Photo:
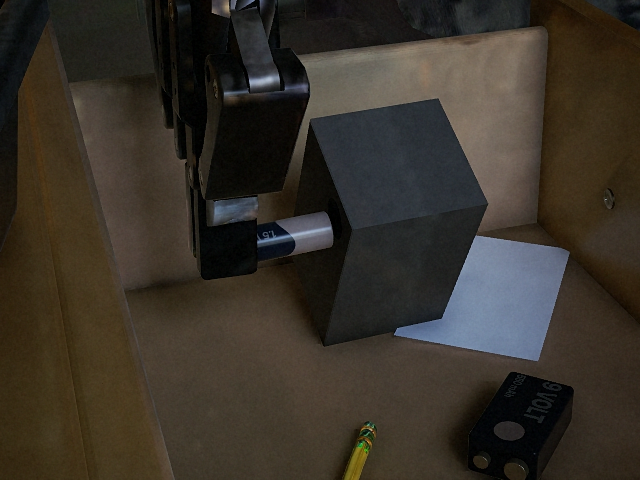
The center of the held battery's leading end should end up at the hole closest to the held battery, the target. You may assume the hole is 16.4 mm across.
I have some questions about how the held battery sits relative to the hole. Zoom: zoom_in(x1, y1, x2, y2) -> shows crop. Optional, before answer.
zoom_in(250, 170, 380, 300)
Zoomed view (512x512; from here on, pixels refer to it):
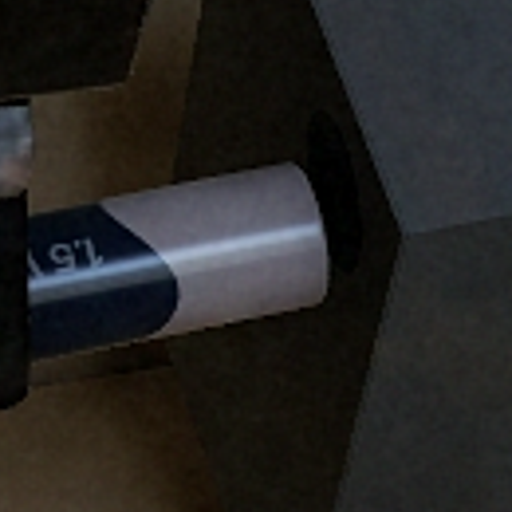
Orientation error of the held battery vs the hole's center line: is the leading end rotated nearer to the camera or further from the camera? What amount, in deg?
1° nearer
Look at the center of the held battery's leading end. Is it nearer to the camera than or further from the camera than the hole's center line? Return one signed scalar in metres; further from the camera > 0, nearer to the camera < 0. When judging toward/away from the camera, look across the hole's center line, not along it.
-0.0010
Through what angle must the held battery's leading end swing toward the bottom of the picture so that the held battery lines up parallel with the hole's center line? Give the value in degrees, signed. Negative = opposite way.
+1
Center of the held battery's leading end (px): (318, 230)
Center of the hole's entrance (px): (333, 191)
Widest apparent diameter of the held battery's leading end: 142 px
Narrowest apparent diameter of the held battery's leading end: 37 px
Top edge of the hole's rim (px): (317, 108)
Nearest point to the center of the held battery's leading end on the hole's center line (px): (309, 195)
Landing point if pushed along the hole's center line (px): (342, 225)
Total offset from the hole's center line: 0.0036 m
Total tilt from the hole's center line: 1°
